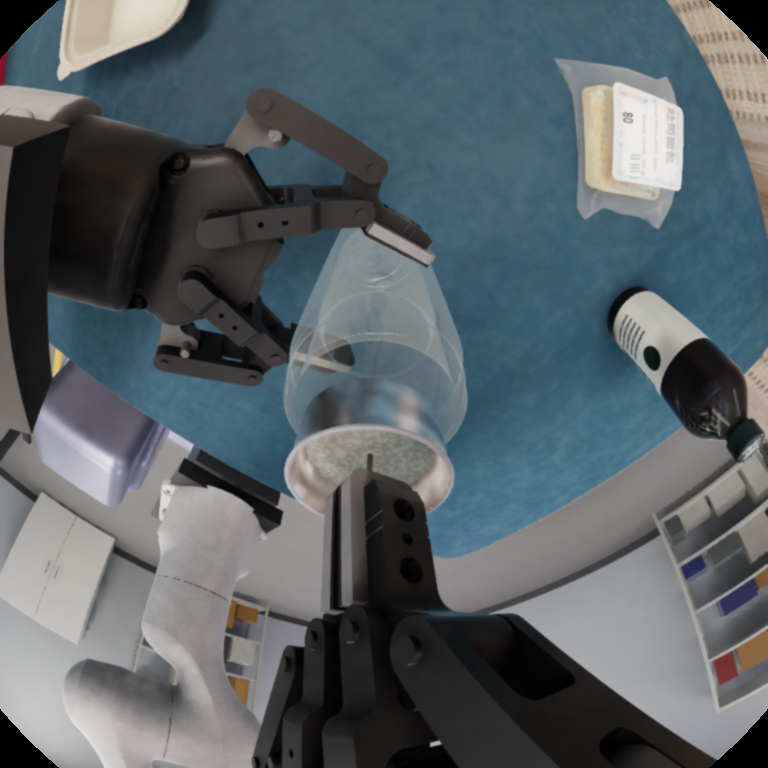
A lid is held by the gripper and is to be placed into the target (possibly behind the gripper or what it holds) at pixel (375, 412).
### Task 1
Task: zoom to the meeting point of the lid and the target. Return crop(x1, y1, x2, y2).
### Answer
crop(210, 240, 550, 580)
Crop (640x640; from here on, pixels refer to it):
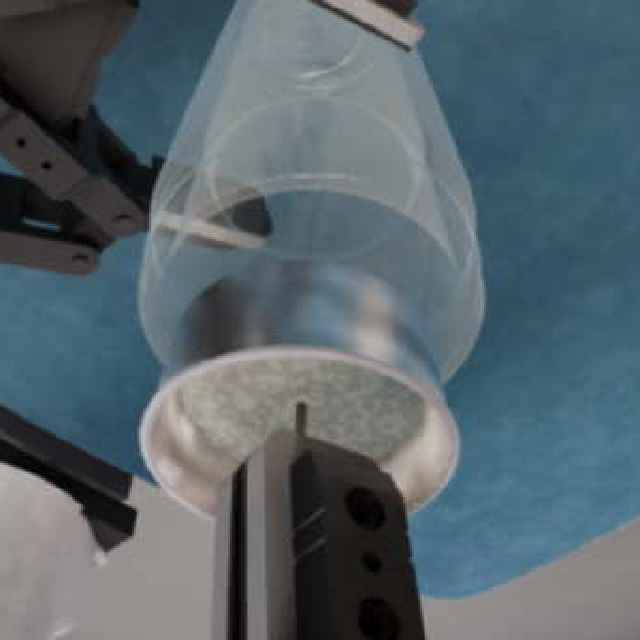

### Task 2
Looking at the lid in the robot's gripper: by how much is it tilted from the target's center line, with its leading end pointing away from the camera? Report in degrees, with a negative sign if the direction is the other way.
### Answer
0

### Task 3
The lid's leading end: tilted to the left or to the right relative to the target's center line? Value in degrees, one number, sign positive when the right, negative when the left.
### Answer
0

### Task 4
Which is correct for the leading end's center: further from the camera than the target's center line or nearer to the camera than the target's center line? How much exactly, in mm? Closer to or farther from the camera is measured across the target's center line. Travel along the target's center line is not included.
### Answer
further, 7.9 mm

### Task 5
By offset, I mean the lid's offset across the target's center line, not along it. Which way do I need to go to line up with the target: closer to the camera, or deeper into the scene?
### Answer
Closer to the camera.
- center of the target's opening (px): (311, 324)
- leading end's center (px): (303, 365)
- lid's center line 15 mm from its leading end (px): (300, 430)
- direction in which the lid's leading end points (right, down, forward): [0.01, -0.61, 0.79]
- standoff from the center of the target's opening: 2.5 mm
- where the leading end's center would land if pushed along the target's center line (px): (303, 355)
